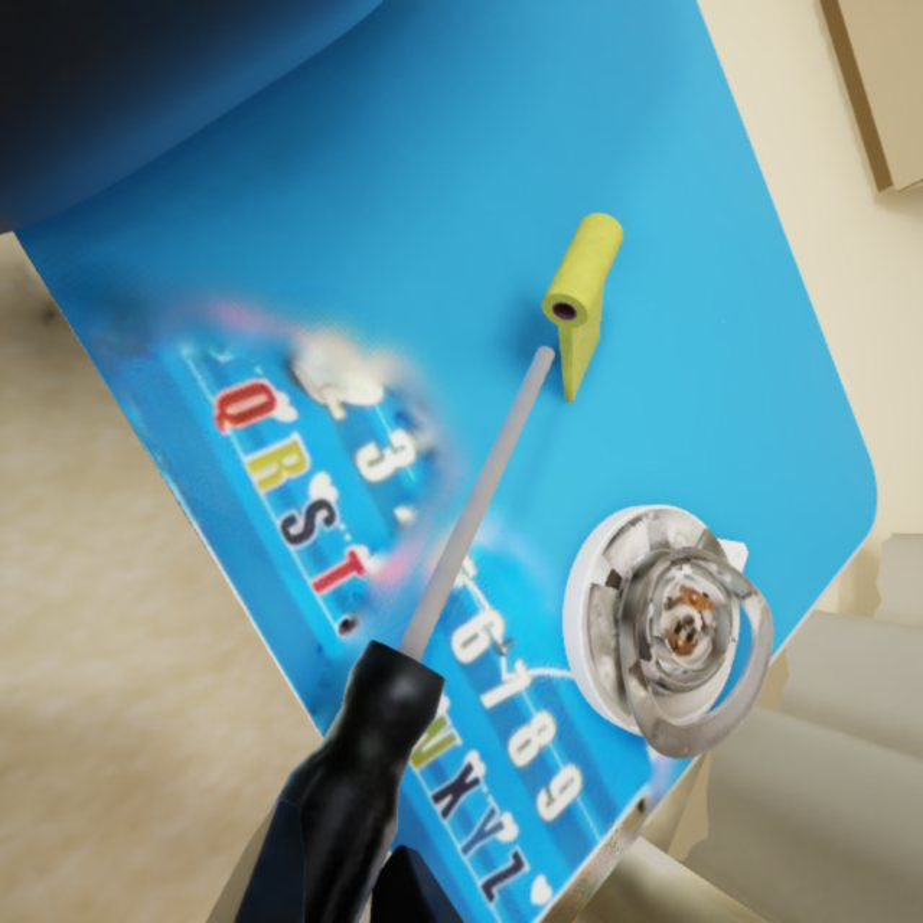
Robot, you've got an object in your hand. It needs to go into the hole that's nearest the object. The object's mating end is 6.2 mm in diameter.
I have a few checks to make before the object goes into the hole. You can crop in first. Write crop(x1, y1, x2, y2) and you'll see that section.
crop(450, 200, 670, 420)
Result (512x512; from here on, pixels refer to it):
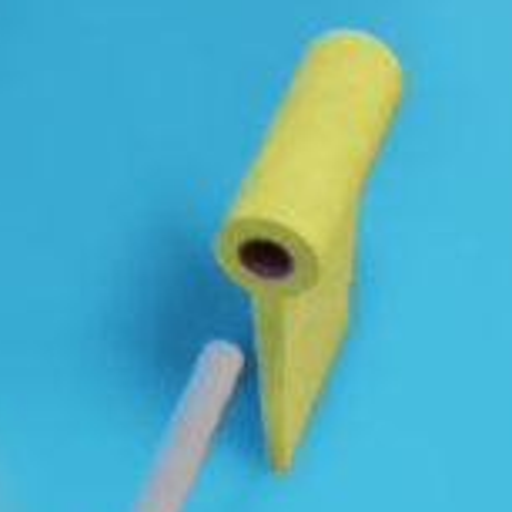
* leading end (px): x=223, y=354
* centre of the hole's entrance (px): x=265, y=258
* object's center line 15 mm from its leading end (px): x=190, y=429
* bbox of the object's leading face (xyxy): [203, 338, 243, 369]
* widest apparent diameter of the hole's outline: 52 px
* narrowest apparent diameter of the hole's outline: 33 px
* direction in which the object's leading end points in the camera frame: [0.39, -0.80, 0.46]
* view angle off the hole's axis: 52°
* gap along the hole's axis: 22.3 mm
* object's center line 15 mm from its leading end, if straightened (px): x=185, y=438
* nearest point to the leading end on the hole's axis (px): x=213, y=372
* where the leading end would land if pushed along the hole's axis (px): x=276, y=237

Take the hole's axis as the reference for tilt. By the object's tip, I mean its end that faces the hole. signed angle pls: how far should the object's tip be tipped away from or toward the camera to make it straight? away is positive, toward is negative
-9°

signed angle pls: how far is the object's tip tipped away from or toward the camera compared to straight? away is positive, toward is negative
+9°

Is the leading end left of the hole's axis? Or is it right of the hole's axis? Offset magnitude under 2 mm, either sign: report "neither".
neither

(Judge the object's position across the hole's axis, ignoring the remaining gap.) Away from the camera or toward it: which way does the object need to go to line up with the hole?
away

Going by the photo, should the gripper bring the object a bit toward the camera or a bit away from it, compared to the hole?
A bit away from the camera, 5.5 mm.
